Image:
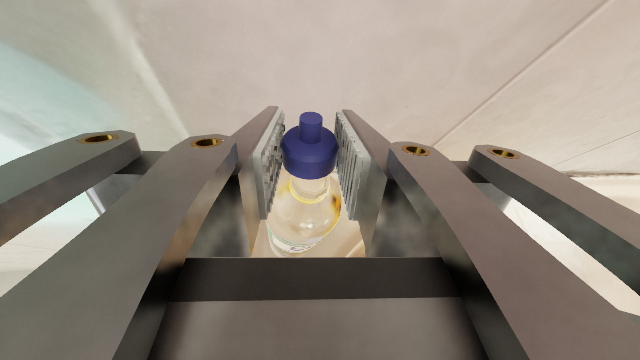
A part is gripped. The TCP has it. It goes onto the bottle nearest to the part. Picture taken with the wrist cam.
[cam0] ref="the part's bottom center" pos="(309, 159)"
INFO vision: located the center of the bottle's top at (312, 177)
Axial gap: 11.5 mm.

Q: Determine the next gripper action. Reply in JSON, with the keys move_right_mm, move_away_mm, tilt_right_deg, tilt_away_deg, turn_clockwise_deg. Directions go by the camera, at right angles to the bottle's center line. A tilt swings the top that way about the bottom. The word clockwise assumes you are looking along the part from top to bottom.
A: {"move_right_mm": 3.6, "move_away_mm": -2.3, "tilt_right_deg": 10, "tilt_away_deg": -15, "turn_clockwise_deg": 0}

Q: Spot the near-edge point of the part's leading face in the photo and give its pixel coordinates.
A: (301, 179)

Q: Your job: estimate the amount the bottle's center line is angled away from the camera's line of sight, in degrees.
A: 27 deg

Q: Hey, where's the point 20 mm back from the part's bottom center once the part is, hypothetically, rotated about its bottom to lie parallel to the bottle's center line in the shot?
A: (316, 133)

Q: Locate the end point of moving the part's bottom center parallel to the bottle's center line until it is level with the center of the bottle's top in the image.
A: (306, 171)
